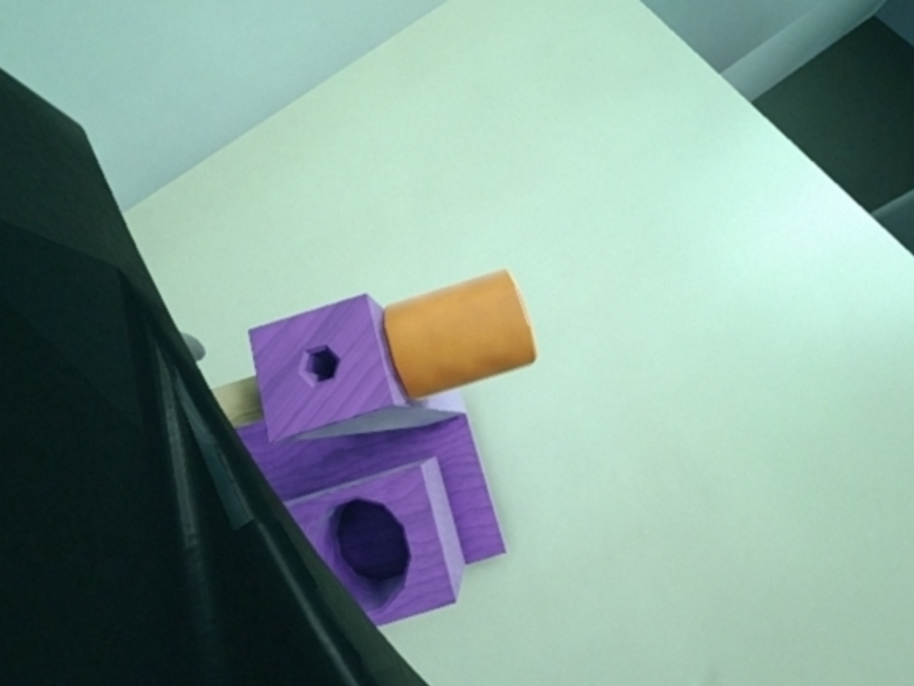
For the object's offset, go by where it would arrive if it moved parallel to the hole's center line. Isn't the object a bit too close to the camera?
No

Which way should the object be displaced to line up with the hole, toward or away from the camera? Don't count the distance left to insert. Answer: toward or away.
toward

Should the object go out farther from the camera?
No

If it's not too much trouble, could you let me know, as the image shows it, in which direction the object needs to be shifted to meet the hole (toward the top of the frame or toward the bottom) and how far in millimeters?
Toward the top of the frame, 2.6 mm

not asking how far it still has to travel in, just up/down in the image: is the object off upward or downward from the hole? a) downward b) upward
a

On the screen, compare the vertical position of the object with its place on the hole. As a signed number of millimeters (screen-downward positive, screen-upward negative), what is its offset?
+2.6 mm
